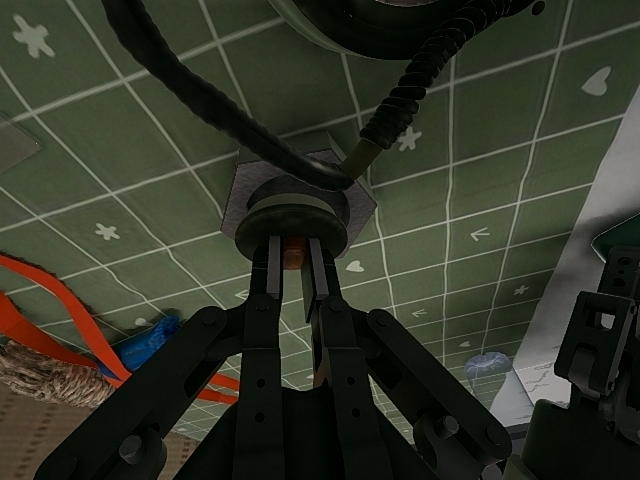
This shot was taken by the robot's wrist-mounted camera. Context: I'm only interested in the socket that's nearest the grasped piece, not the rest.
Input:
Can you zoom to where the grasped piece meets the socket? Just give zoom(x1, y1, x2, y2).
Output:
zoom(190, 130, 400, 340)
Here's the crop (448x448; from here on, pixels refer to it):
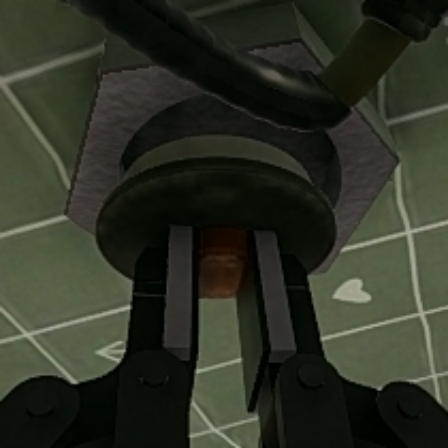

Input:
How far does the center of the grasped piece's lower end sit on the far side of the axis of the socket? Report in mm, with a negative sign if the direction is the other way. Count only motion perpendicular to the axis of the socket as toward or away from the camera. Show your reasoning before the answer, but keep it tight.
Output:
Leading end at (218, 198), socket at (231, 189)
Gap along the axis ≈ 6.8 mm
Pushed straight in, it lands at (217, 181)
Its miss has a component of 8.6 px to the near side
Scale that way ≈ 2.9 px/mm
Offset = 8.6 / 2.9 = 3.0 mm
Answer: -3.0

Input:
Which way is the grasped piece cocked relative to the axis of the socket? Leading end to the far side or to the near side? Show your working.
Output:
If it were straight, the grasped piece would be seen about 40° from end-on
It's seen about 53° from end-on
Its back end leans 53 - 40 = 13° to the far side, so its leading end points to the near side
Answer: near side

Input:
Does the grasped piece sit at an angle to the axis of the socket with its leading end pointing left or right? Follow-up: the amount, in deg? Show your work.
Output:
Leading end at (218, 198)
20 mm back along its center line: (218, 265)
If it were straight, that would be at (220, 253)
The difference has a component of 2.9 px left
At about 4.22 px/mm, that's 2.9 / 4.22 = 0.7 mm
Its back end leans asin(0.7 / 20) = 2° that way, so its leading end points right
Answer: right, 2 deg
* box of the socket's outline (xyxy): [117, 91, 341, 266]
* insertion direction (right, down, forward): [-0.10, -0.69, 0.72]
